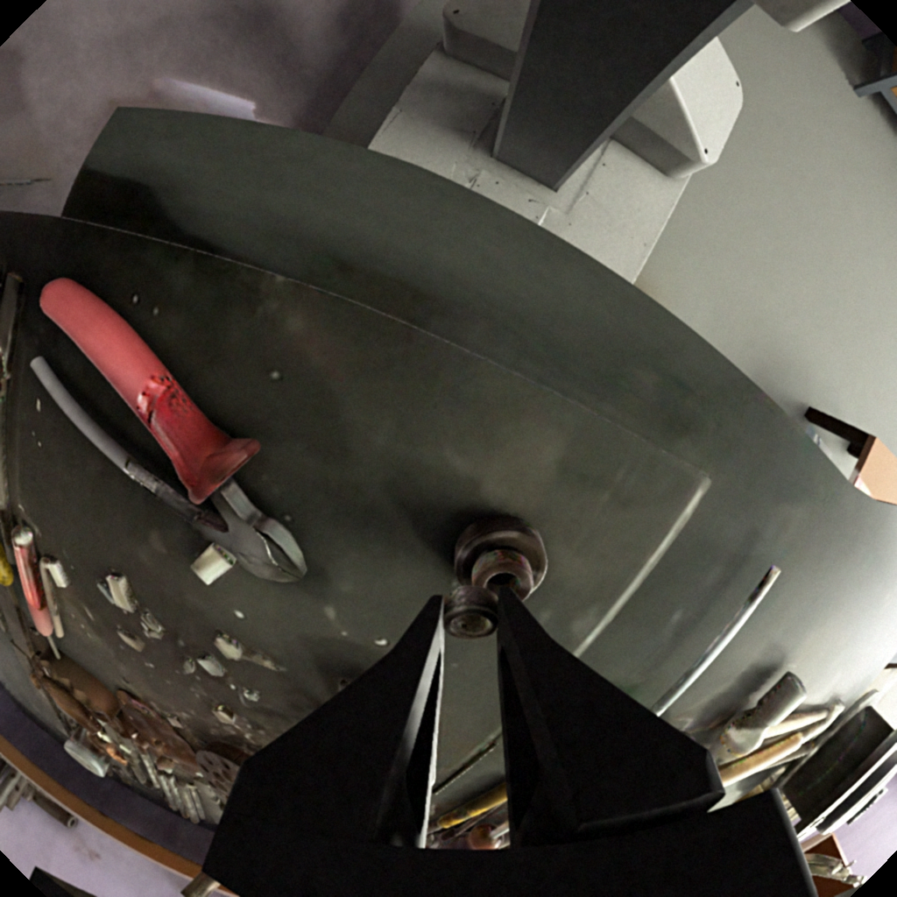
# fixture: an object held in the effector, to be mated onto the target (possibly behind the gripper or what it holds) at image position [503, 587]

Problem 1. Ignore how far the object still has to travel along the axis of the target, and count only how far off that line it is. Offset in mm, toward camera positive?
3.9 mm
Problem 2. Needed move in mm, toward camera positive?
-3.9 mm
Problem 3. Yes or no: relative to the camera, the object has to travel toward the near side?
No
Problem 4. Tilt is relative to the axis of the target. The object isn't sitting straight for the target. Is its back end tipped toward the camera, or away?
Away
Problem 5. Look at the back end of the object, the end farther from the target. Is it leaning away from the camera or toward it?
Away
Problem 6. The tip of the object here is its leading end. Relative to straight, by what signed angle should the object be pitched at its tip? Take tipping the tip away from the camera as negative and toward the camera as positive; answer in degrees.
-11°
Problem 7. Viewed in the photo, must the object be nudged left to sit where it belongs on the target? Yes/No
No
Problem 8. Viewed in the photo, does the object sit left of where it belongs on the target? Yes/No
Yes
